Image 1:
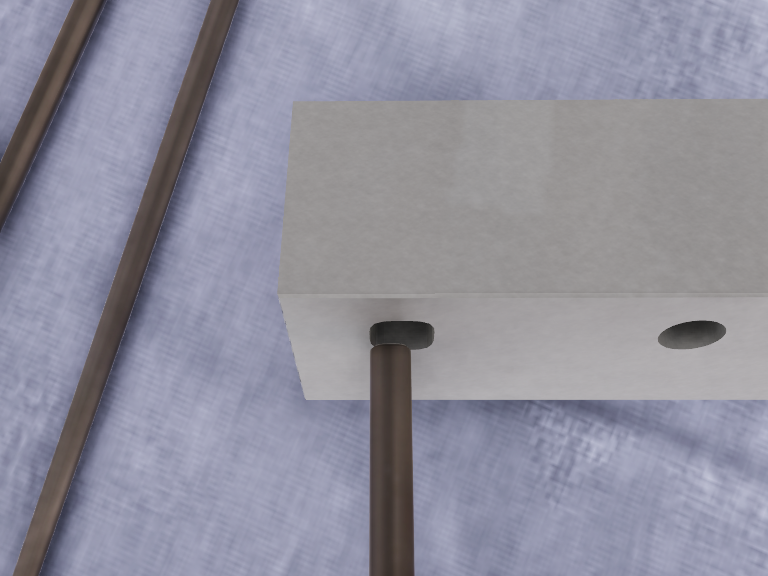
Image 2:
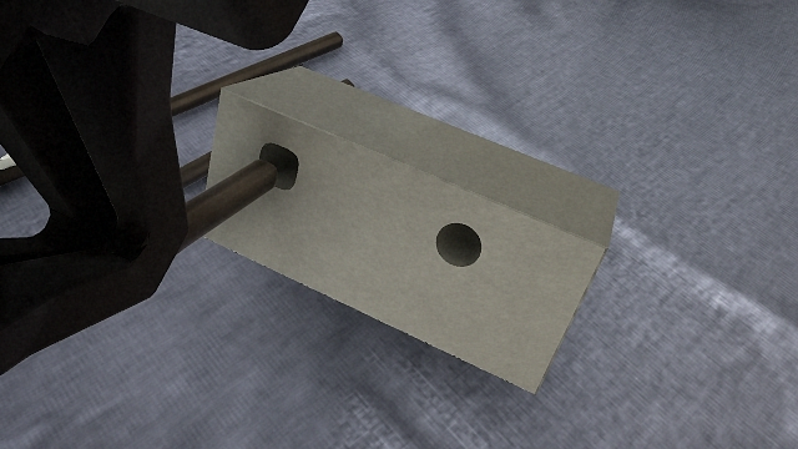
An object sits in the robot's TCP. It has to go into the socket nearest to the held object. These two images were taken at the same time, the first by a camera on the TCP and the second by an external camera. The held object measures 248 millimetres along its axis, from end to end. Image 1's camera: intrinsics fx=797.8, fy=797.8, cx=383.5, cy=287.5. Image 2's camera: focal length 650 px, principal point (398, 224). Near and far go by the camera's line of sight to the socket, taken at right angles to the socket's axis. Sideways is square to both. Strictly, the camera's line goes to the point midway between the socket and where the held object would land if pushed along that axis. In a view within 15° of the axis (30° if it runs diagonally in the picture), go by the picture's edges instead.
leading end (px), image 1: (390, 349)
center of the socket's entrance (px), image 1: (401, 335)
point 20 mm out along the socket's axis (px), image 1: (402, 463)
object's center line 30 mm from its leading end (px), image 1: (391, 553)
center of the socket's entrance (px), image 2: (277, 166)
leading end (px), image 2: (266, 172)
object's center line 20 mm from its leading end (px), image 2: (211, 207)
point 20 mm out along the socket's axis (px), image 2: (225, 193)
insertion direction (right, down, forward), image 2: [0.35, -0.35, 0.87]
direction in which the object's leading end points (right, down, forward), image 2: [0.37, -0.41, 0.83]
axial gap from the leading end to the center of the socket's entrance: 1.3 mm
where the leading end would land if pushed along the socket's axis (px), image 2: (269, 171)
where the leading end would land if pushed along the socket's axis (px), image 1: (390, 341)

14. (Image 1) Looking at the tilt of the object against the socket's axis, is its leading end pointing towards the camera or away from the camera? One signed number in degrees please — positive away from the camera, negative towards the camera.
-4

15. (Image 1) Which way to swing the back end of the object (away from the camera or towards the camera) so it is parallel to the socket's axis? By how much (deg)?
towards, 4 deg

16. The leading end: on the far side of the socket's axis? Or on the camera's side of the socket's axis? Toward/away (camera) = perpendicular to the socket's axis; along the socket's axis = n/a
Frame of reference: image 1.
far side

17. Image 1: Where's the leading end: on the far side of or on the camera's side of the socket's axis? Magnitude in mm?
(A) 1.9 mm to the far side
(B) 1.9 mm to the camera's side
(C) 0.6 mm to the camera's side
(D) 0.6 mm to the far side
A
